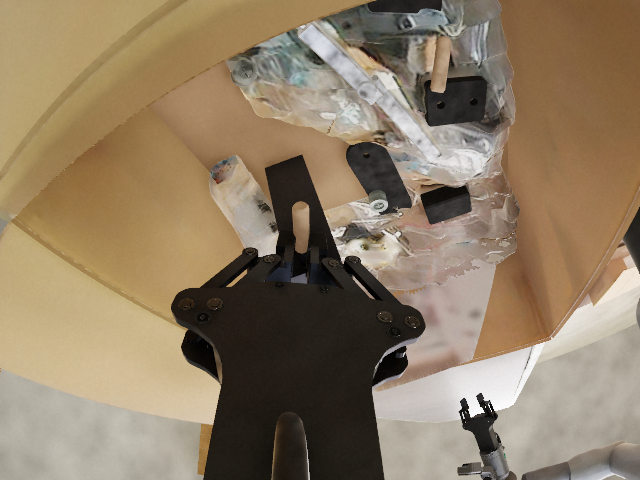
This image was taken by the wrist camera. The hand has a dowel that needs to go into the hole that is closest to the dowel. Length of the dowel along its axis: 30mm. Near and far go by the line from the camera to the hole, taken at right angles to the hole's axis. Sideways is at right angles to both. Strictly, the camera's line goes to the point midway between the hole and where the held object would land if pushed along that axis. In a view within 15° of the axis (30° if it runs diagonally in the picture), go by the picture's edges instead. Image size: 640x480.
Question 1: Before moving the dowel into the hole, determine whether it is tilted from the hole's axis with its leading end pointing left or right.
left
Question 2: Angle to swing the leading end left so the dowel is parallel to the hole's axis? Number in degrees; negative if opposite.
-16
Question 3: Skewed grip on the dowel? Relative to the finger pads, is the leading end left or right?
right
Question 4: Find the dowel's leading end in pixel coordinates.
(301, 249)
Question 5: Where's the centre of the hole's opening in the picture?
(306, 259)
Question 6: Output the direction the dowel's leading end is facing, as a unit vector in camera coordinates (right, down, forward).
[-0.02, 0.69, 0.72]
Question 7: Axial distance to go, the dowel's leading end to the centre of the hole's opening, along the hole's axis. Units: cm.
0.90 cm
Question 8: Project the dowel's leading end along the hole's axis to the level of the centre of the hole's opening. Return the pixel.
(306, 258)
